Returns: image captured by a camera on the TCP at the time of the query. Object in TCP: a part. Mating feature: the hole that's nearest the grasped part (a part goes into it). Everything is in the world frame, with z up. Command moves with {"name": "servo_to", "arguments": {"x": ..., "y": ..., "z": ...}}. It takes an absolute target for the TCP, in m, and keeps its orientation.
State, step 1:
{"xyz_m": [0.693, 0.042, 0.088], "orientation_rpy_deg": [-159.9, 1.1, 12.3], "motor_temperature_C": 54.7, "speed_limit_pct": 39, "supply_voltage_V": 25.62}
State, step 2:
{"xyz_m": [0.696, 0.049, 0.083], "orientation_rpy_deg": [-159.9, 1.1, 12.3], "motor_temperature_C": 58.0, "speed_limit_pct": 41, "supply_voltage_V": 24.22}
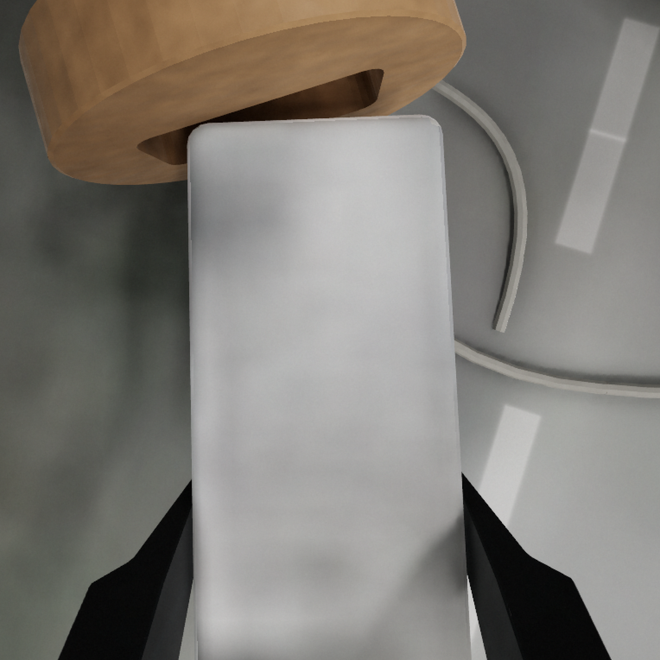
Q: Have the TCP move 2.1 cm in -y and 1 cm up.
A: {"name": "servo_to", "arguments": {"x": 0.696, "y": 0.028, "z": 0.093}}
